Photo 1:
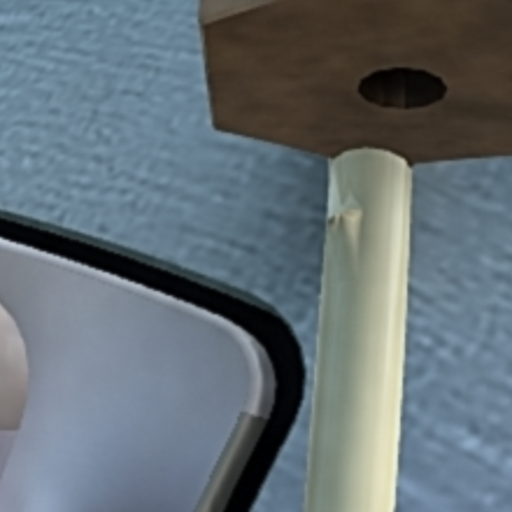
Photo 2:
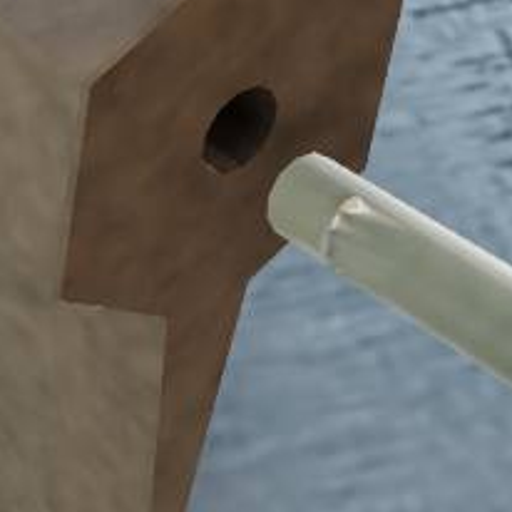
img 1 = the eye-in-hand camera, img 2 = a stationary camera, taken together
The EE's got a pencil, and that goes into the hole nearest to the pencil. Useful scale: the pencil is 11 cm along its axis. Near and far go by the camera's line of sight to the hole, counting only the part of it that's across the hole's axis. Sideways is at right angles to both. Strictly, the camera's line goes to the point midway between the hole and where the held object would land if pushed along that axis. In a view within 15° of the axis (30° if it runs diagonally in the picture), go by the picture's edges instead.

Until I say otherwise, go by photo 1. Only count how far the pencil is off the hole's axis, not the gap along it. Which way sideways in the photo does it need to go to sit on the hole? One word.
right
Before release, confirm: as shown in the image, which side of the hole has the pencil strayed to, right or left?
Left
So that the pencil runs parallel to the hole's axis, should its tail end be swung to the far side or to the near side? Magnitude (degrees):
far side, 10 degrees
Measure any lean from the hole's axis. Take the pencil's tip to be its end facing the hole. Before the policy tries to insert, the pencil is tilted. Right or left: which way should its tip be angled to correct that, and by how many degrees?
Left, 3 degrees
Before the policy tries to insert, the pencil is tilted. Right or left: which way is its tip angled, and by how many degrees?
Right, 3 degrees
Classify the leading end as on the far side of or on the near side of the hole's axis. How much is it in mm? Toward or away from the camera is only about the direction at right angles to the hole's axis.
near side, 2.3 mm
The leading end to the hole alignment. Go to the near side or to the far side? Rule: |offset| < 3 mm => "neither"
neither
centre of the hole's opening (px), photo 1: (402, 89)
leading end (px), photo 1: (370, 170)
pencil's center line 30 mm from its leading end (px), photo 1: (352, 464)
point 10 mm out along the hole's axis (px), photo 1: (406, 169)
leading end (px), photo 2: (302, 195)
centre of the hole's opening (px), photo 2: (240, 130)
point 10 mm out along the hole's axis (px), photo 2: (321, 190)
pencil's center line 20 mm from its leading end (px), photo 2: (476, 304)
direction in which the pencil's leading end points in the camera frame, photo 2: [-0.54, -0.31, 0.79]
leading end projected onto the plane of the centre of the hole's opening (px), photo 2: (211, 127)
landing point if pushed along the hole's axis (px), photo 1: (367, 78)
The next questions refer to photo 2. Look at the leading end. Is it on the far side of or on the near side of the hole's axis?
near side
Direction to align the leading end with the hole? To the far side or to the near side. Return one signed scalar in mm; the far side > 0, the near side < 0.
3.9
